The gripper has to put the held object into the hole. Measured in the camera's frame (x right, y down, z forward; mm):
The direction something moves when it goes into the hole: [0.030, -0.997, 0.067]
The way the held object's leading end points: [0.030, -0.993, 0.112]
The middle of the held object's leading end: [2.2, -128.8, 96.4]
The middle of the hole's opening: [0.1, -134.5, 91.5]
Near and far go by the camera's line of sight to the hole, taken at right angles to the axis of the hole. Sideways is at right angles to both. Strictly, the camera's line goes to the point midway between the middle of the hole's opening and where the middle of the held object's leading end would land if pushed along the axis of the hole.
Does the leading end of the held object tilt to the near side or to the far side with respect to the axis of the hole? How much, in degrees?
far side, 3°
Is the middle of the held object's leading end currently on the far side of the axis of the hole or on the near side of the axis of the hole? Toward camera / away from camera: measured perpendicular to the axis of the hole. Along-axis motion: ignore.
far side
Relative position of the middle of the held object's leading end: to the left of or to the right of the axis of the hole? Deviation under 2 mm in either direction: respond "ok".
right
